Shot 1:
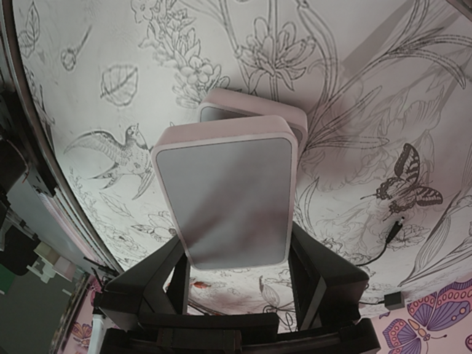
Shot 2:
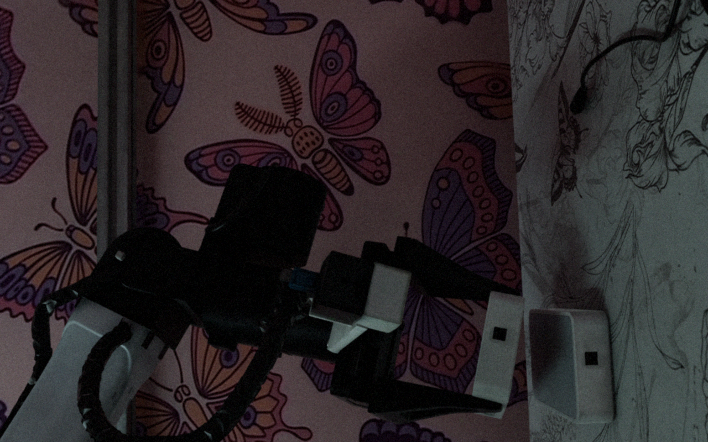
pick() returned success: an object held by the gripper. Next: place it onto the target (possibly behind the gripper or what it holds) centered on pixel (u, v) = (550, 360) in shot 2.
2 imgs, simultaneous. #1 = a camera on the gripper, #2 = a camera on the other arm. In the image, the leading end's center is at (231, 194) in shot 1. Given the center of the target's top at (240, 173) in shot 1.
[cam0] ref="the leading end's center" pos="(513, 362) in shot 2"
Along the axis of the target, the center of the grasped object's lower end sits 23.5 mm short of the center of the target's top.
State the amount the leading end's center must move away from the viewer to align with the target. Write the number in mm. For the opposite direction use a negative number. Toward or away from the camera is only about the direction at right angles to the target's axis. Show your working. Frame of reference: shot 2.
Shot 2: leading end at (513, 362), target at (550, 360)
Shot 1: leading end at (231, 194), target at (240, 173)
Let g be the gap along the axis, d the offset away from shot 2's camera, and s the offset downward in shot 2
s ≈ 0.3 mm
In shot 2 it looks 23.8 mm out along the axis: 0.96 g + 0.28 d = 23.8
In shot 1 it looks 14.1 mm out along the axis: 0.72 g - 0.69 d + 0.1 s = 14.1
Solving: g = 23.6 mm, d = 4.2 mm
Final answer: -4.2

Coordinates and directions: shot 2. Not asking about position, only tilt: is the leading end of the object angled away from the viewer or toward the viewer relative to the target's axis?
Toward

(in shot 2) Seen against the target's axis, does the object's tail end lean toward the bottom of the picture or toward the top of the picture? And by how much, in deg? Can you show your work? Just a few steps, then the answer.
Leading end at (513, 362)
20 mm back along its center line: (483, 356)
If it were straight, that would be at (484, 363)
The difference has a component of 7.1 px toward the top of the picture
At about 1.52 px/mm, that's 7.1 / 1.52 = 4.7 mm
Its tail end leans asin(4.7 / 20) = 14° that way, so its leading end points toward the bottom of the picture
Final answer: 14° up

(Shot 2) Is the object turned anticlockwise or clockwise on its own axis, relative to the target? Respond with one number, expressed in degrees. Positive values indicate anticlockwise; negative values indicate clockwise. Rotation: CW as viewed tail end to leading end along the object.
15

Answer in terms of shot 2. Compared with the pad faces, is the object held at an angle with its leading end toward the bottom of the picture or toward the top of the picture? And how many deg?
1° down
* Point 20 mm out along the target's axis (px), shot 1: (233, 195)
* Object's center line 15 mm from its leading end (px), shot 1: (232, 211)
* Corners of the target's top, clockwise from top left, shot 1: (196, 98), (312, 128), (268, 222), (193, 202)
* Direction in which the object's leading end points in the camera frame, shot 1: [-0.03, -0.57, 0.82]
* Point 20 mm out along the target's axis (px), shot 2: (520, 361)
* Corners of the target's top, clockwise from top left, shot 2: (527, 308), (572, 311), (579, 427), (532, 401)
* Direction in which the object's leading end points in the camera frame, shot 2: [0.96, 0.17, -0.22]
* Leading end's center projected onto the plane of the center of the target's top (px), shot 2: (548, 361)
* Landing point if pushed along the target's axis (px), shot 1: (239, 168)

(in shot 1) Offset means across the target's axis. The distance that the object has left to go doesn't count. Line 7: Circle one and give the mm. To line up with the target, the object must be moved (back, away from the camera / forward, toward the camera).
Back, away from the camera, 4.2 mm

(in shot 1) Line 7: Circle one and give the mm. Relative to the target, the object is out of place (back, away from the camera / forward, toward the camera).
Forward, toward the camera, 4.2 mm
